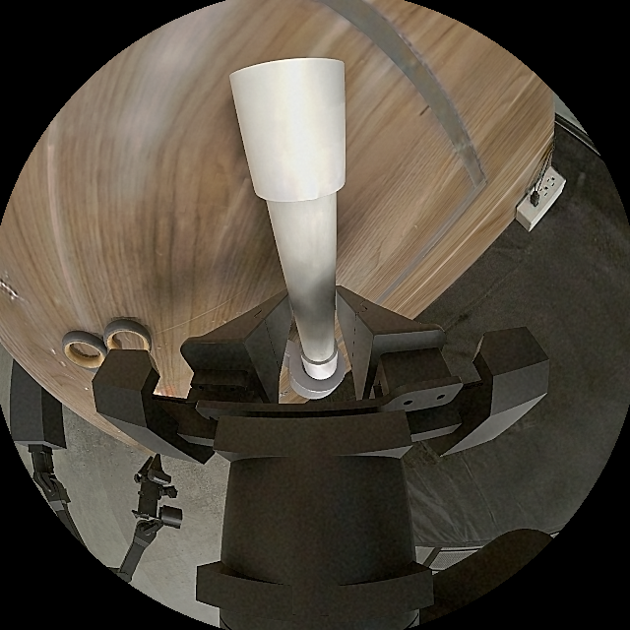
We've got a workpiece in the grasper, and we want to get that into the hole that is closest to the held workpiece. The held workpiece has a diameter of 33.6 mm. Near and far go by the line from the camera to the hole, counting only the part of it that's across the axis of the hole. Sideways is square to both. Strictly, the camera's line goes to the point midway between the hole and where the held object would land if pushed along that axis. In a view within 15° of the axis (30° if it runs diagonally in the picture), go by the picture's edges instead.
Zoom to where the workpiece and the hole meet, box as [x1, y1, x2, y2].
[270, 300, 370, 400]
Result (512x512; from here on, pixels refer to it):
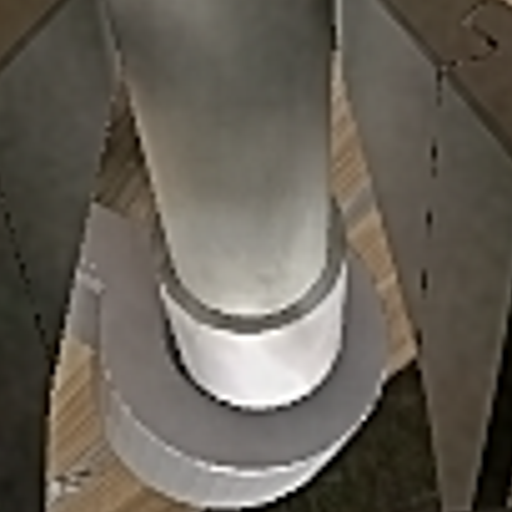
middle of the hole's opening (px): [246, 326]
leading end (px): [259, 329]
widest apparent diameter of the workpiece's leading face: 164 px
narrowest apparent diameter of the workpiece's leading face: 153 px
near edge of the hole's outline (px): [211, 399]
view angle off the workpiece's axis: 20 deg
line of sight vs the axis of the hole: 22 deg
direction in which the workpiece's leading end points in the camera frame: [0.06, 0.54, 0.84]
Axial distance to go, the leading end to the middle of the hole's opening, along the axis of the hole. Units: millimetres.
Hard to tell from this far: about 0 to 8 mm. A closer look would settle it.
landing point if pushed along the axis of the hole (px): [256, 335]
